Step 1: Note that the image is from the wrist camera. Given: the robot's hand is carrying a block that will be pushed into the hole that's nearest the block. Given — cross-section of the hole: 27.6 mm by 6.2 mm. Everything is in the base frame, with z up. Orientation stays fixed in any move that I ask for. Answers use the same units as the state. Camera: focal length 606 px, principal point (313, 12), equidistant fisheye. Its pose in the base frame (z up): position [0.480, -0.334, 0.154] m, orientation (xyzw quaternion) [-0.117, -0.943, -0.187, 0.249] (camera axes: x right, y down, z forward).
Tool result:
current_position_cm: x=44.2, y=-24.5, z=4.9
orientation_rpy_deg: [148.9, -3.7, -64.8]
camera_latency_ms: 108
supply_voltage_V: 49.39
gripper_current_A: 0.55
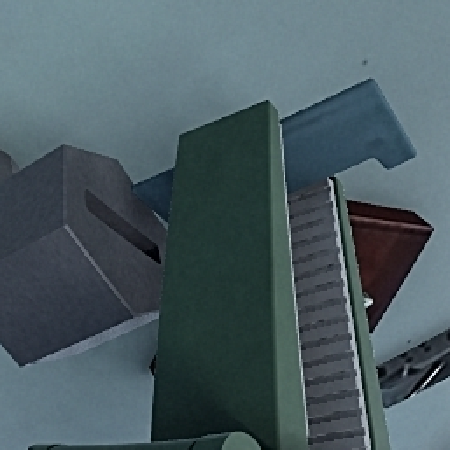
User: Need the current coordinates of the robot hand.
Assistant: x=44.2, y=-24.5, z=4.9
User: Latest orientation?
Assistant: [148.9, -3.7, -64.8]
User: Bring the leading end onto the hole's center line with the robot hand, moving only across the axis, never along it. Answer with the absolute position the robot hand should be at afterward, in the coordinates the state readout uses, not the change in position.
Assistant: x=45.0, y=-25.5, z=6.2
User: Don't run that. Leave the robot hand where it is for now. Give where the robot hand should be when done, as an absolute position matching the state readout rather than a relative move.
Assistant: x=44.2, y=-24.5, z=4.9
